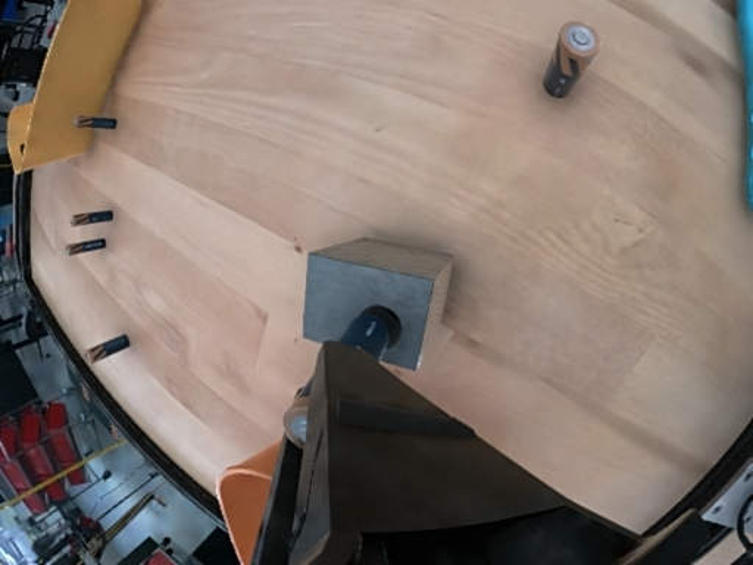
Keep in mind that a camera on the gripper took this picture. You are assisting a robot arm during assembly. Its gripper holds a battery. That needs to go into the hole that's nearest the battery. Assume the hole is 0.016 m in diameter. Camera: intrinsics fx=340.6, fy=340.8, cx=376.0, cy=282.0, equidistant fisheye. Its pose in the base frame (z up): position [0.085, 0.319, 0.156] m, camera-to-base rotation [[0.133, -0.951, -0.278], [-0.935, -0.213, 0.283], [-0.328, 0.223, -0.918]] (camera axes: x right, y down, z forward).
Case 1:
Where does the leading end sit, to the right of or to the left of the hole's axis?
left

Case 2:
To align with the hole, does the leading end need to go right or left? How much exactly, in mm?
right, 2.4 mm

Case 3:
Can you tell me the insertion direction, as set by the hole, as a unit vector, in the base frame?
[0.00, 0.00, -1.00]

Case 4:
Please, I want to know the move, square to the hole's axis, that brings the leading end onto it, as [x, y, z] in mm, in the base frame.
[1.4, -2.2, 0.0]

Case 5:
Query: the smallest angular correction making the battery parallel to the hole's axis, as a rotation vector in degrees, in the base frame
[-7, 4, 0]

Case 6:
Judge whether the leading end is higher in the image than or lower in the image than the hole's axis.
lower
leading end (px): (368, 333)
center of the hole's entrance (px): (379, 327)
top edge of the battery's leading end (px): (368, 314)
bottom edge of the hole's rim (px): (379, 349)
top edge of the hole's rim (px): (379, 305)
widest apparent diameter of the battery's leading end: 43 px
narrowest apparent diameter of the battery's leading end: 37 px
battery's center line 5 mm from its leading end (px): (364, 340)
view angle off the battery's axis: 30.3°
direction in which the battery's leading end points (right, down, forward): [0.23, -0.30, 0.93]
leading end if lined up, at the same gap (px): (375, 331)
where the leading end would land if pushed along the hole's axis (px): (372, 330)
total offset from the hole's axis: 2.6 mm
